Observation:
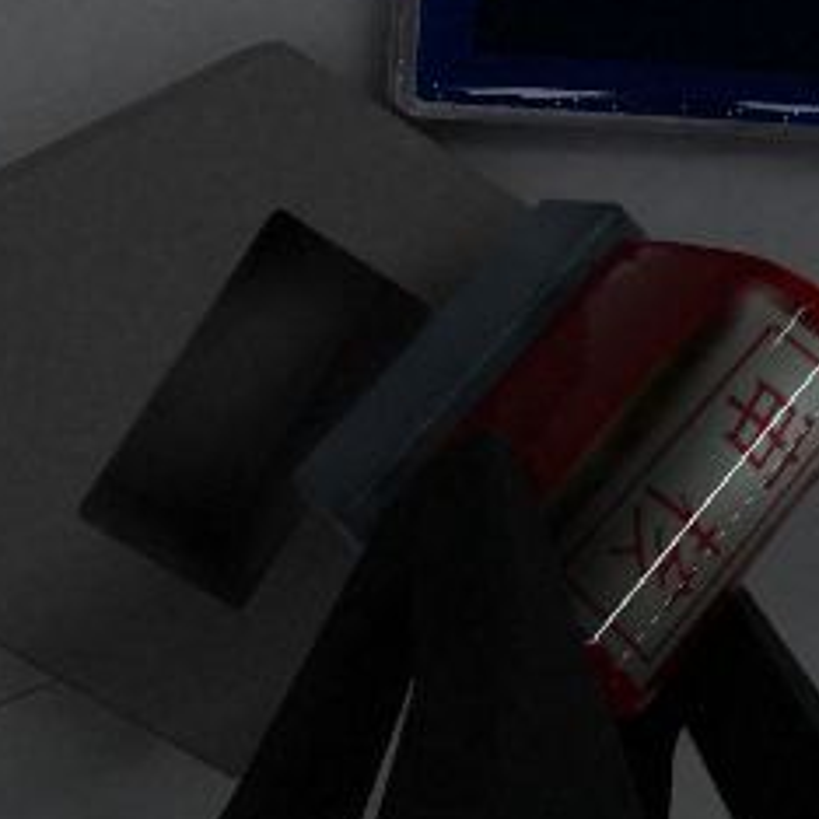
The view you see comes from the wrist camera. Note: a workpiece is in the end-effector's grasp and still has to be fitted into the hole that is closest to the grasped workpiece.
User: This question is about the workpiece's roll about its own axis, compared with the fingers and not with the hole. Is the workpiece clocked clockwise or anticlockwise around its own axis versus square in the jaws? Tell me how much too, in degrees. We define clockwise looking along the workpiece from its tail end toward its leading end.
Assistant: 13.2 degrees clockwise
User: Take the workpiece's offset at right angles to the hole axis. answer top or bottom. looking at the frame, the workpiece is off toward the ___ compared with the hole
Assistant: top
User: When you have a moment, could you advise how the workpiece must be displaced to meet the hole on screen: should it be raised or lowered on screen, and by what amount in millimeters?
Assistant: Lowered, 6.3 mm
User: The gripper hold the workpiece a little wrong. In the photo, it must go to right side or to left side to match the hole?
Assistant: Left side
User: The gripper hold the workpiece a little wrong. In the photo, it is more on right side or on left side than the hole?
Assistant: Right side
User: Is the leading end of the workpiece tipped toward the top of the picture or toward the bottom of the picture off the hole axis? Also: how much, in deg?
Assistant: 3.4 degrees down
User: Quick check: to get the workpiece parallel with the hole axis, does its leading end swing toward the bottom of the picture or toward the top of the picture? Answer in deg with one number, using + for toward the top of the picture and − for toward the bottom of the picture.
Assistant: 3.4
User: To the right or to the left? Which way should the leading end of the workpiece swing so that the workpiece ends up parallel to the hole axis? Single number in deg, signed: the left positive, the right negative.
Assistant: -7.3
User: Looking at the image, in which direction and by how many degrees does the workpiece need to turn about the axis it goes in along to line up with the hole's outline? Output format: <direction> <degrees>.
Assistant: counterclockwise 12.8
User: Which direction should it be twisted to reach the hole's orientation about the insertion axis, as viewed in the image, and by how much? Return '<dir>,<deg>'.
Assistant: counterclockwise,12.8
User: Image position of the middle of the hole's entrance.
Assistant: (258, 408)
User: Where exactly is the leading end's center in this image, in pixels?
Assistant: (487, 401)
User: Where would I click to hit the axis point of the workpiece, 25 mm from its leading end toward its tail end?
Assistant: (583, 438)
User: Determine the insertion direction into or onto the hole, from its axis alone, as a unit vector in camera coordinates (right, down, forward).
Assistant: [-0.21, 0.01, 0.98]
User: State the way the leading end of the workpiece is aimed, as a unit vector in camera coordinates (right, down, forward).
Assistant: [-0.33, 0.07, 0.94]
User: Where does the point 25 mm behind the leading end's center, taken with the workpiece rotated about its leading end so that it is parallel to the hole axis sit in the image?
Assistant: (553, 455)
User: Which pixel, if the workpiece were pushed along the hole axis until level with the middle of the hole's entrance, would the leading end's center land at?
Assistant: (430, 354)
